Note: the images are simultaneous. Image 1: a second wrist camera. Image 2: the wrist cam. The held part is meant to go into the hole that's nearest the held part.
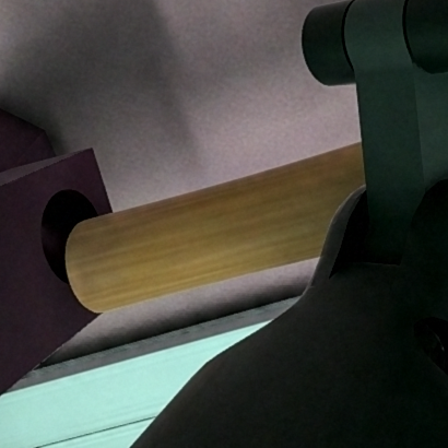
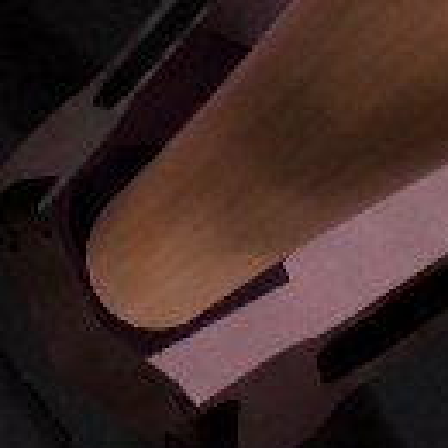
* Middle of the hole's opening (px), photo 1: (73, 236)
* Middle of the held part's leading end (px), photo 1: (89, 267)
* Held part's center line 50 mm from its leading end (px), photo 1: (245, 225)
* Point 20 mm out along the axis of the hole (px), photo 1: (129, 225)
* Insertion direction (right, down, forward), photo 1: [-0.89, 0.24, 0.39]
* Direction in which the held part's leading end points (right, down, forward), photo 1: [-0.91, 0.29, 0.28]
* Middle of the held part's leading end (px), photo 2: (152, 258)
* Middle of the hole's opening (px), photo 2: (140, 213)
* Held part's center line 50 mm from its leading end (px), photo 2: (243, 184)
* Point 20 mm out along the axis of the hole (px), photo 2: (160, 193)
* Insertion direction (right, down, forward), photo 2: [-0.27, 0.38, 0.88]
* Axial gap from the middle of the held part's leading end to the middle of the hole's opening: 4.3 mm
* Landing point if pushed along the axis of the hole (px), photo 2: (148, 262)
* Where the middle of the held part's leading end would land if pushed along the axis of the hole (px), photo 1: (78, 269)
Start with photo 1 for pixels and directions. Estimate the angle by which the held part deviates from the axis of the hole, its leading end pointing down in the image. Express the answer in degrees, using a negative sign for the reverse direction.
4
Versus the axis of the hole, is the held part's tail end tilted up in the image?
Yes
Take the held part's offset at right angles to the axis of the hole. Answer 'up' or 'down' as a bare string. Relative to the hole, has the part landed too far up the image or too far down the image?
down
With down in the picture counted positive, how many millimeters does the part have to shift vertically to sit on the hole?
-9.6 mm
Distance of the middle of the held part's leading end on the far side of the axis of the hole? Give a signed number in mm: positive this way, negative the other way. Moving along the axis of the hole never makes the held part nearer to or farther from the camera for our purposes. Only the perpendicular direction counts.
-0.3
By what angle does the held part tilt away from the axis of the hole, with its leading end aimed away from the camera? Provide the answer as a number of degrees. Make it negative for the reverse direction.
-6
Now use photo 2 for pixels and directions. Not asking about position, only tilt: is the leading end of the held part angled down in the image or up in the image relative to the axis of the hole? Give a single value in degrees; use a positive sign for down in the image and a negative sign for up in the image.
5
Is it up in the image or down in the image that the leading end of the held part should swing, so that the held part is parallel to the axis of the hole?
Up
